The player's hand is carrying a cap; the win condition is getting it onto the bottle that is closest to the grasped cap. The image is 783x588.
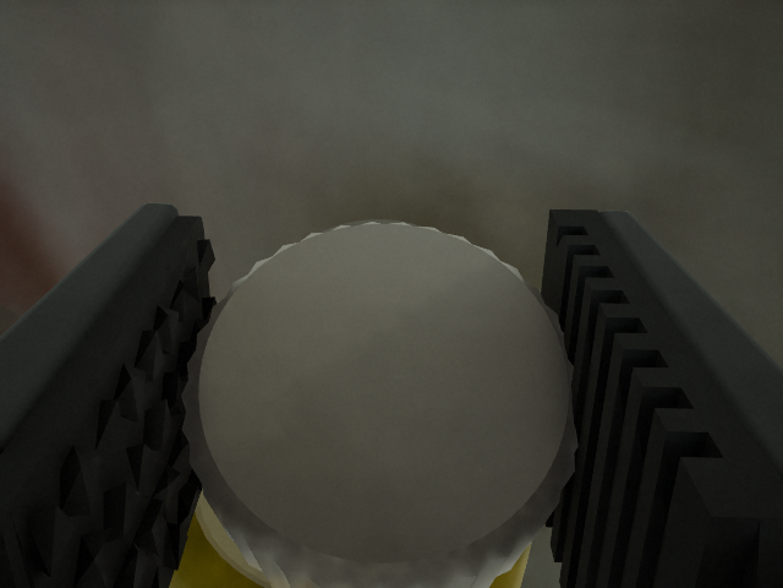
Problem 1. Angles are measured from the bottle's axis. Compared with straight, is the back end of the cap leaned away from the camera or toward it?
Toward the camera
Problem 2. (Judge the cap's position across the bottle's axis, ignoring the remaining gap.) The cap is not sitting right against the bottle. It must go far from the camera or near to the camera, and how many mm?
Far from the camera, by 15.5 mm.
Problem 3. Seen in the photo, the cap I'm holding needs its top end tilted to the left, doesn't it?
No
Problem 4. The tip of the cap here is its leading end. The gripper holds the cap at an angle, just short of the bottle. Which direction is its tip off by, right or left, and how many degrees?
Right, 3 degrees
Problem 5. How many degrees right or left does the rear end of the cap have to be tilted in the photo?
3° right.
